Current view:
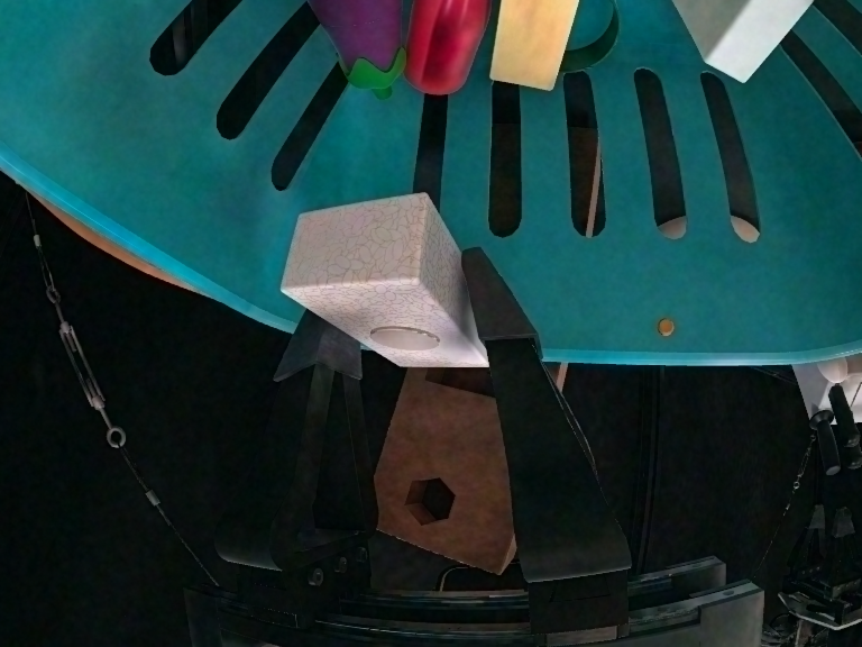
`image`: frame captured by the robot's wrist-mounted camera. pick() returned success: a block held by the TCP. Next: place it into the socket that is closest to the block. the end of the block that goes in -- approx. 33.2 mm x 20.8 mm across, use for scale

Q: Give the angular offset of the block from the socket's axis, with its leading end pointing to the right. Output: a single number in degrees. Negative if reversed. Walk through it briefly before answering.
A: Leading end at (445, 338)
50 mm back along its center line: (385, 277)
If it were straight, that would be at (384, 278)
The difference has a component of 0.8 px to the right
At about 3.73 px/mm, that's 0.8 / 3.73 = 0.2 mm
Its back end leans asin(0.2 / 50) = 0° that way
Answer: 0

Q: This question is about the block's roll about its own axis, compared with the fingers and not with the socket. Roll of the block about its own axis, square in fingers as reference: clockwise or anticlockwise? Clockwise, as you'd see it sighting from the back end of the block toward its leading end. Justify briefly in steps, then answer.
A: Across its leading end, its midline runs from (443, 367) to (448, 311)
Square in the fingers, that would run from (448, 367) to (443, 311)
So it's rolled about 9° clockwise
Answer: Clockwise

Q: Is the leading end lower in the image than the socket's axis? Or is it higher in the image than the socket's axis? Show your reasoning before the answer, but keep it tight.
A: Leading end at (445, 338), socket at (470, 364)
Gap along the axis ≈ 23.8 mm
Pushed straight in, it lands at (463, 356)
Its miss has a component of 8.5 px toward the top of the picture
Scale that way ≈ 2.42 px/mm
Offset = 8.5 / 2.42 = 3.5 mm
Answer: Higher

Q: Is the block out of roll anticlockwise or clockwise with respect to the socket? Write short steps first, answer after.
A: Across its leading end, its midline runs from (443, 367) to (448, 311)
Matched to the socket, that would run from (437, 366) to (454, 311)
So it's rolled about 12° anticlockwise
Answer: Anticlockwise
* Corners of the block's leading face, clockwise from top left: (405, 312), (493, 309), (490, 368), (399, 367)
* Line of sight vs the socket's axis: 20 degrees
